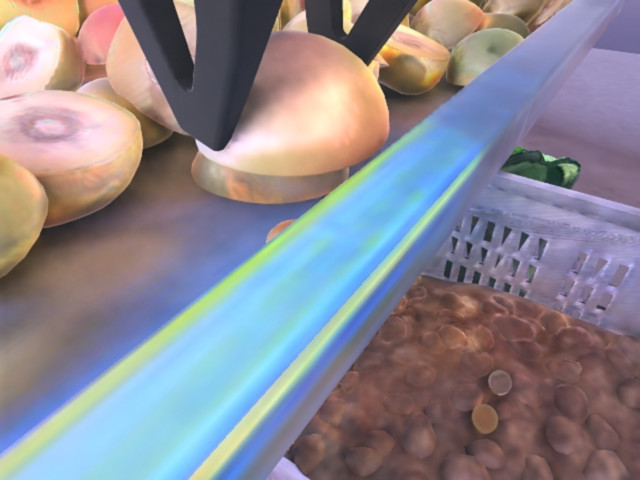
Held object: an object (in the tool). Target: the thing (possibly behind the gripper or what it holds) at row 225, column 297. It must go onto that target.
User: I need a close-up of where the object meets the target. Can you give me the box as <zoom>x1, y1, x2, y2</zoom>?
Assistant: <zoom>160, 40, 440, 320</zoom>
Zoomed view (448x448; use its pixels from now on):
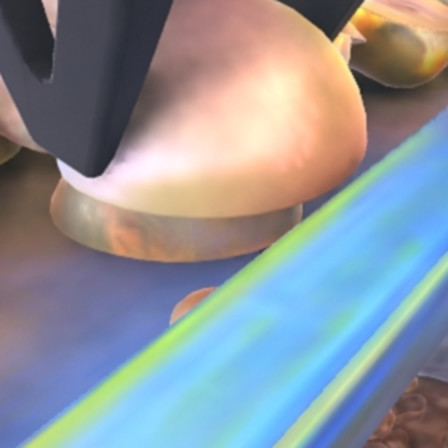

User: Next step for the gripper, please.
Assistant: It's lined up and straight, so slide it straight on.

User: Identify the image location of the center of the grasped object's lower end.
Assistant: [213, 143]

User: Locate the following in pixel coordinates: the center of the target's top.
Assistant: [219, 296]

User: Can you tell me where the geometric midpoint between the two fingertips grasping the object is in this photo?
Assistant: [186, 108]

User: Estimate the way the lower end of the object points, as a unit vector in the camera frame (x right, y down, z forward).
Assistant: [0.02, 0.78, 0.63]

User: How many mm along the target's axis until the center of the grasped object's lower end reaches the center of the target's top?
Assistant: 36.3 mm

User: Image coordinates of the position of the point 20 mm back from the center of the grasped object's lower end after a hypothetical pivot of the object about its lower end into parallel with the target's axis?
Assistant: [205, 29]

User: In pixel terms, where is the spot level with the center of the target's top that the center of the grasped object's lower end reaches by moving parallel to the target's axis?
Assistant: [224, 299]
